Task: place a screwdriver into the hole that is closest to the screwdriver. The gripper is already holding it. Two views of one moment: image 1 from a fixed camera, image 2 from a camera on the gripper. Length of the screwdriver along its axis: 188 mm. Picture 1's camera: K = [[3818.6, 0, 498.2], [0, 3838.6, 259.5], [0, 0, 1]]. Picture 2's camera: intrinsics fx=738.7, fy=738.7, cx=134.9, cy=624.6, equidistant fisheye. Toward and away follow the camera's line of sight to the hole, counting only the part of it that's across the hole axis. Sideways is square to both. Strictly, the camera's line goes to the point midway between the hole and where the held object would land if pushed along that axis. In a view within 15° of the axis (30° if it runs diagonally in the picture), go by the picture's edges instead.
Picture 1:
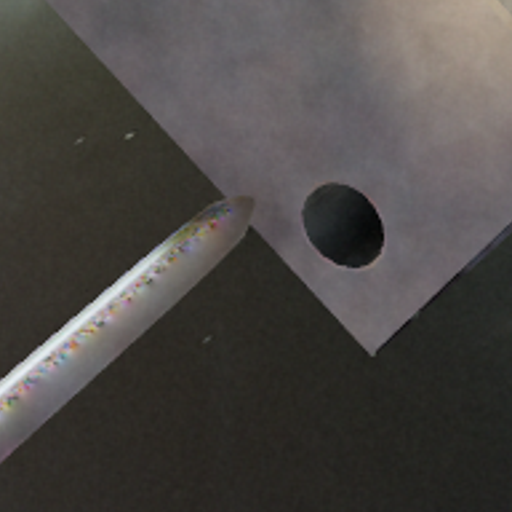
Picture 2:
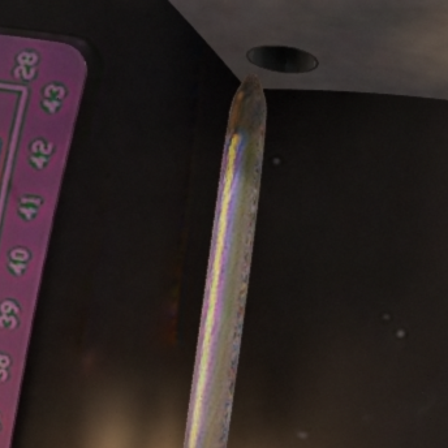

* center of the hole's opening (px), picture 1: (342, 225)
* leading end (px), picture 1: (251, 200)
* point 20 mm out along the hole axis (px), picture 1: (208, 336)
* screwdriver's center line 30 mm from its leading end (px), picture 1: (34, 386)
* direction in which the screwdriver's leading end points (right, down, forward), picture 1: [0.48, -0.46, 0.75]
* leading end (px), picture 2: (252, 73)
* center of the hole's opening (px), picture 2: (282, 59)
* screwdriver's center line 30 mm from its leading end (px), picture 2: (215, 339)
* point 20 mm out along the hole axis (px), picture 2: (265, 217)
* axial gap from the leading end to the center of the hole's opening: 5 mm
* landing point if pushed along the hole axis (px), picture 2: (256, 36)
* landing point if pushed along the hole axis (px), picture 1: (282, 175)

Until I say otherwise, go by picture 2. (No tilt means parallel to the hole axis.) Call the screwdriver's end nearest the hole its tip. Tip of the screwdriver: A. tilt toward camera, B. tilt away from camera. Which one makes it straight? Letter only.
B

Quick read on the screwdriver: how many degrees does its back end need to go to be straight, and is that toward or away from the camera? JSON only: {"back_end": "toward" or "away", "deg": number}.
{"back_end": "toward", "deg": 2}

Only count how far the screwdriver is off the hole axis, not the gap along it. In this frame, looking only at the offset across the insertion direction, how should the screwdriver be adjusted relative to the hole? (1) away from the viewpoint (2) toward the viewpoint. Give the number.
1

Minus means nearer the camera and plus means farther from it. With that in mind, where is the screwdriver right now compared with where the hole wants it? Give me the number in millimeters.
-6 mm

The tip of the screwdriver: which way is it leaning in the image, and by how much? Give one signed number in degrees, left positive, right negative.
-2°

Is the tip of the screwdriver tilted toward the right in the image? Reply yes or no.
yes

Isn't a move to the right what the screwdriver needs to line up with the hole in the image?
Yes

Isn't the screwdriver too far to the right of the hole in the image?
No

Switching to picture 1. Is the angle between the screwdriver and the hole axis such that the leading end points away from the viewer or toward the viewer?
toward

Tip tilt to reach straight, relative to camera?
2° away from the camera.
